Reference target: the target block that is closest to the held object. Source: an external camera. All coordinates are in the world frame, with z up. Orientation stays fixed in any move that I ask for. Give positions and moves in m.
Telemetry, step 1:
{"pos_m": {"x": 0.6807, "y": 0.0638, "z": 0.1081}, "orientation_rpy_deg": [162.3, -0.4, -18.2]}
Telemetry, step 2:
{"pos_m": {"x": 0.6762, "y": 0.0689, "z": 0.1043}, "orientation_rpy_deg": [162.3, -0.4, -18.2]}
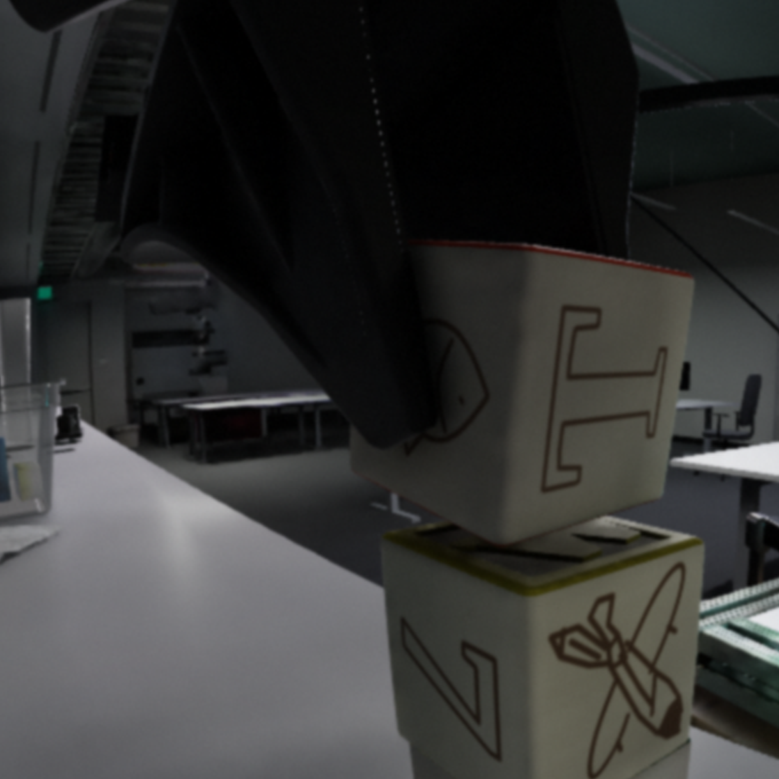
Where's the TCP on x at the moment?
0.6762 m
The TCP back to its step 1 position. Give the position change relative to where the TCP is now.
{"x": 0.0045, "y": -0.0051, "z": 0.0038}
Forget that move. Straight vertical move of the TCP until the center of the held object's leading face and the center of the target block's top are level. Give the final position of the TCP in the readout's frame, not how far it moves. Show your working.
Now at {"x": 0.6762, "y": 0.0689, "z": 0.1043}
Move by {"x": 0.0000, "y": 0.0000, "z": -0.0050}
x: 0.6762 + 0.0000 = 0.6762
y: 0.0689 + 0.0000 = 0.0689
z: 0.1043 - 0.0050 = 0.0993
So: {"x": 0.6762, "y": 0.0689, "z": 0.0993}
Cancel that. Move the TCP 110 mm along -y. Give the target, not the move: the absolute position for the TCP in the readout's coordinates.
{"x": 0.6762, "y": -0.0411, "z": 0.1043}
